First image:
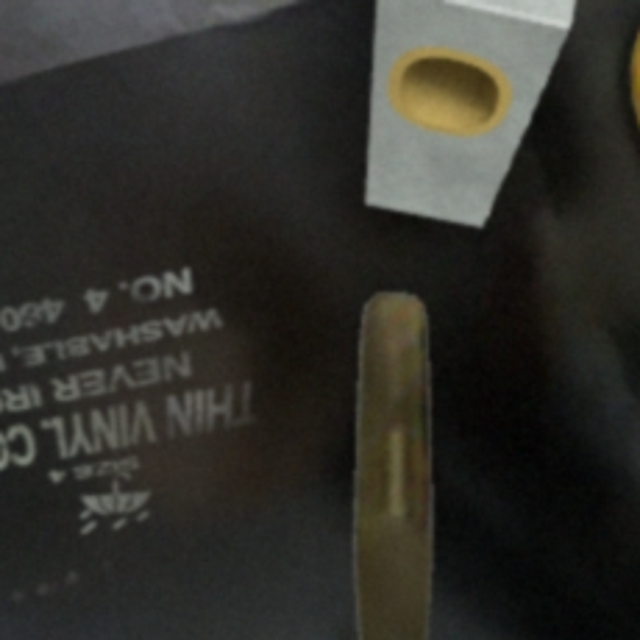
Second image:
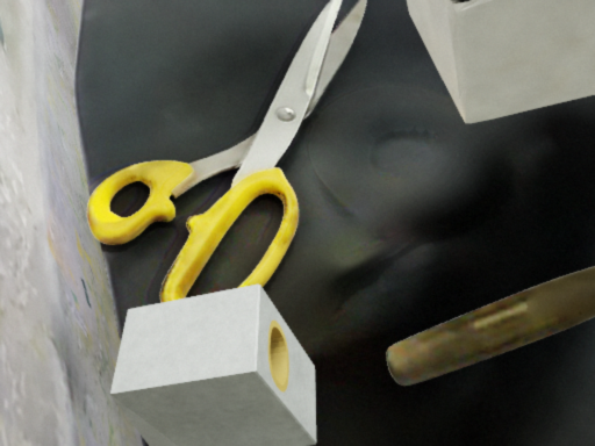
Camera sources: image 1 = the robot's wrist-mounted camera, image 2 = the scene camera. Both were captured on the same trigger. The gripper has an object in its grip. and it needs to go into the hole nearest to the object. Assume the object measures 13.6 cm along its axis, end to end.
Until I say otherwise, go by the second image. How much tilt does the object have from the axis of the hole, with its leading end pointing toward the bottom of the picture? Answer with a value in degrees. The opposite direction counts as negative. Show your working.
Leading end at [391, 368]
50 mm back along its center line: [560, 304]
If it were straight, that would be at [572, 341]
The difference has a component of 39.0 px toward the top of the picture
At about 3.81 px/mm, that's 39.0 / 3.81 = 10.2 mm
Its tail end leans asin(10.2 / 50) = 12° that way, so its leading end points toward the bottom of the picture
So: 12

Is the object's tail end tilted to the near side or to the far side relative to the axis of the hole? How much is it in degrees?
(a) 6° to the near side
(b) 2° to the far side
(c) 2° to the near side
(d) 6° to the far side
a

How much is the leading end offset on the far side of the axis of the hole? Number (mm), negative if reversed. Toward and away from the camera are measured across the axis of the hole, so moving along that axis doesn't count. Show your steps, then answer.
The second image: leading end at [391, 368], hole at [278, 355]
The first image: leading end at [394, 303], hole at [448, 95]
Let g be the gap along the axis, d the offset away from the second image's camera, and s the offset downward in the second image
s ≈ 8.6 mm
In the second image it looks 31.8 mm out along the axis: 0.95 g + 0.31 d - 0.01 s = 31.8
In the first image it looks -4.1 mm across the axis (right is positive): 0.42 d - 0.91 s = -4.1
Solving: g = 30.7 mm, d = 8.9 mm
So: 8.9
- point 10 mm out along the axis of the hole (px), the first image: [439, 156]
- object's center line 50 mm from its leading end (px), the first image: [392, 567]
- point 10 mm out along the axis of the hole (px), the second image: [311, 350]
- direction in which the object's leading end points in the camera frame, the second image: [-0.86, 0.42, 0.29]
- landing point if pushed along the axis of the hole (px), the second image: [291, 383]
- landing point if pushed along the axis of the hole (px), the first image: [419, 138]

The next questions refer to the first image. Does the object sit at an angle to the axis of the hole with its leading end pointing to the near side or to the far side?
far side

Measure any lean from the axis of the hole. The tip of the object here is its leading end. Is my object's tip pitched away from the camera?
Yes.
